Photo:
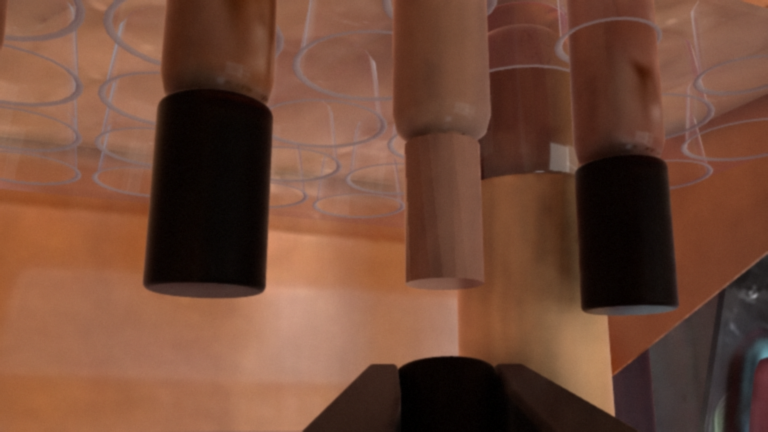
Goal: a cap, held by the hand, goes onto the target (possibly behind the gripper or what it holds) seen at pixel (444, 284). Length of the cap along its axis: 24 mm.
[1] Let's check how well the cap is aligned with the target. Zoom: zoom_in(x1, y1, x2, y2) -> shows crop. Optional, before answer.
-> zoom_in(310, 192, 550, 432)
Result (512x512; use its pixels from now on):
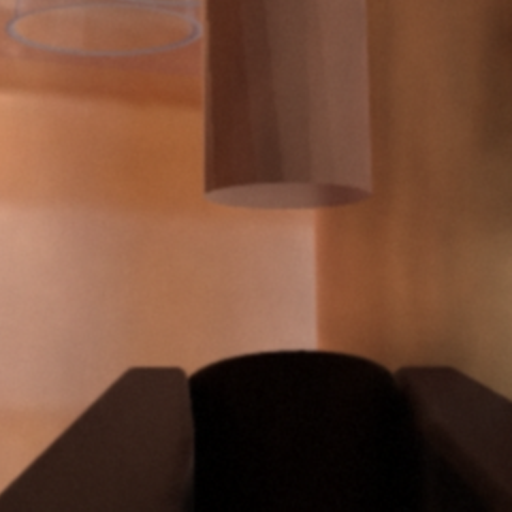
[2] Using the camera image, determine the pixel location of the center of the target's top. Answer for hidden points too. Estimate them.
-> [286, 196]
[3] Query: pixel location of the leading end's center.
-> [289, 378]
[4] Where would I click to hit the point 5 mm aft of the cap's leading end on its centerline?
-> [292, 450]
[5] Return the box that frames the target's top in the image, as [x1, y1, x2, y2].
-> [202, 182, 371, 209]
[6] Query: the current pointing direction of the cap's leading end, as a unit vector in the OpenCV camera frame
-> [-0.01, -0.88, 0.47]
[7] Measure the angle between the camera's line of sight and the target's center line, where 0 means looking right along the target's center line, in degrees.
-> 81°
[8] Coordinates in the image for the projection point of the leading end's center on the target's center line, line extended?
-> [290, 372]
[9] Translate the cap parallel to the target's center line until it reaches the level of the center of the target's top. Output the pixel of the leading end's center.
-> [285, 217]
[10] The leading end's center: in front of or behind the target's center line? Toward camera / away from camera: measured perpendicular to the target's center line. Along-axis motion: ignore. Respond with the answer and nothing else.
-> Behind
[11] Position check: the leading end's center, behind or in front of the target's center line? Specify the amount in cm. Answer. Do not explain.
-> Behind, 0.95 cm
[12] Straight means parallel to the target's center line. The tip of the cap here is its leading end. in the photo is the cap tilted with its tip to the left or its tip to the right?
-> left
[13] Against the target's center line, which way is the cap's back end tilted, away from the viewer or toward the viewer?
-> Toward
